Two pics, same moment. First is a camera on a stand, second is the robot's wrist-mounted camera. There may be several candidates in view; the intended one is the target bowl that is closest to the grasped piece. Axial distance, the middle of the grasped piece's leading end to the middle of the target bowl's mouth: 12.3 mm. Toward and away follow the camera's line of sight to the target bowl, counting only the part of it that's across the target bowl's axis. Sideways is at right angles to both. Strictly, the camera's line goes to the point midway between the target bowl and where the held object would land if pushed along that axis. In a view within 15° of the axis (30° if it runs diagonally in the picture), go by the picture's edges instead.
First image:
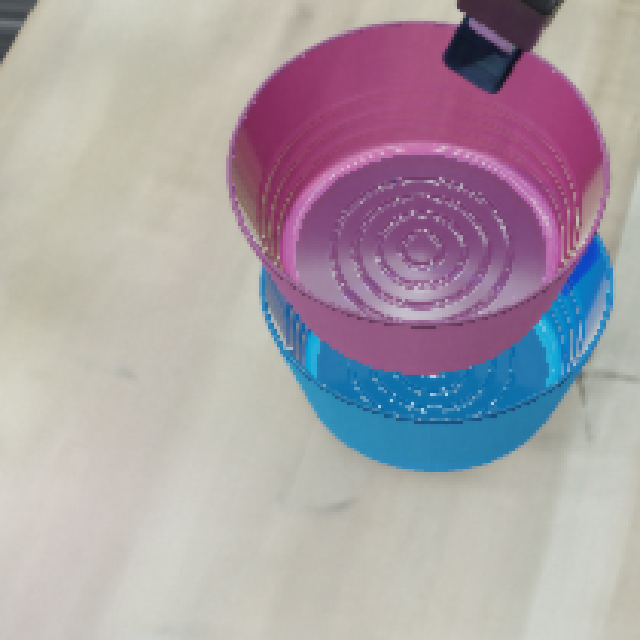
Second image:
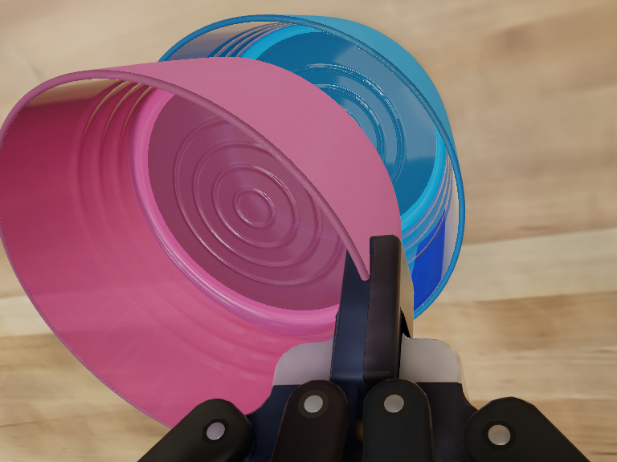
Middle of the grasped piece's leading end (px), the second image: (259, 201)

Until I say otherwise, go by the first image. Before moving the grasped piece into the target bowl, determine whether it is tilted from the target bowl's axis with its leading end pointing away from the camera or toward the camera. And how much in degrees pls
6° away
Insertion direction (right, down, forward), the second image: [0.35, -0.49, 0.80]
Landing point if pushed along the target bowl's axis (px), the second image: (275, 184)
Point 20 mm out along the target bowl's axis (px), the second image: (260, 227)
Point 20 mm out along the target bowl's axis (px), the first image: (438, 240)
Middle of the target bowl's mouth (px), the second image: (285, 198)
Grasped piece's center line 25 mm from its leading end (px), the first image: (421, 211)
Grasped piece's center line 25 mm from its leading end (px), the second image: (218, 243)
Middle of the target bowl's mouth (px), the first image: (437, 279)
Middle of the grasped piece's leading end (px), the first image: (421, 256)
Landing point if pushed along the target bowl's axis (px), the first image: (421, 279)

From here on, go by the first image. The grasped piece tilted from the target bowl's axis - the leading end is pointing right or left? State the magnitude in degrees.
0°
